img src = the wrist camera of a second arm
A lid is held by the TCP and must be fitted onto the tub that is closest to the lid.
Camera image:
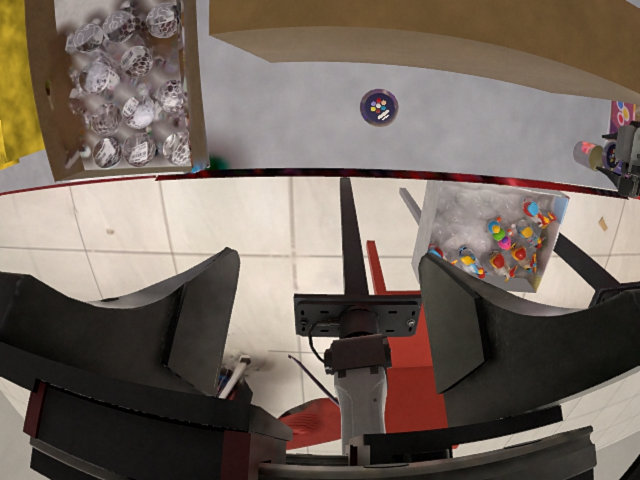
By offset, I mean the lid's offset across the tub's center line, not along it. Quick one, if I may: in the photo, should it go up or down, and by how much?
Down, 11.9 mm

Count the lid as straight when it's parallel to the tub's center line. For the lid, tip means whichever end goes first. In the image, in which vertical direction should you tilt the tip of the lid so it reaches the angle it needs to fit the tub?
Up

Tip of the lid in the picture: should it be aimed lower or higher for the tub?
higher
